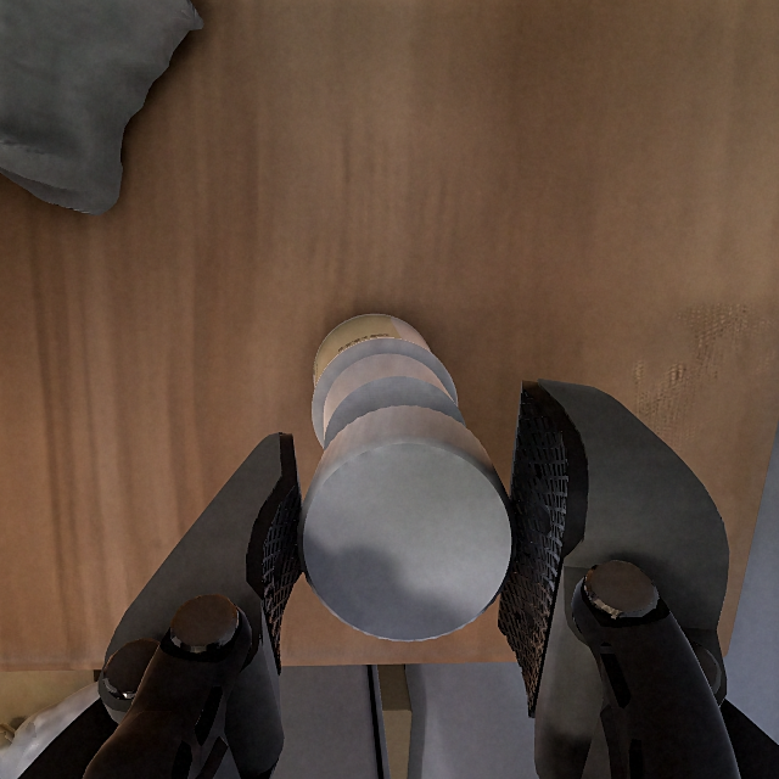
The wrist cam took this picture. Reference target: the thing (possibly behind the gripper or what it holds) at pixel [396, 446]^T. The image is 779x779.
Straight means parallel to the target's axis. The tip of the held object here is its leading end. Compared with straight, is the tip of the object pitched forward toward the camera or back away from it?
The tip is pitched back away from the camera.
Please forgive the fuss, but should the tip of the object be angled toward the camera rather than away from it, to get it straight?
Yes
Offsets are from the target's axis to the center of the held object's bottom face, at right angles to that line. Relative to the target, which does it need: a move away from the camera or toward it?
toward
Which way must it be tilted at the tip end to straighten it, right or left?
left
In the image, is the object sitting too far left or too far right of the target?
Left
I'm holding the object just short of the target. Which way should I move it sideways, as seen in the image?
Right.
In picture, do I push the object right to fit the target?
Yes
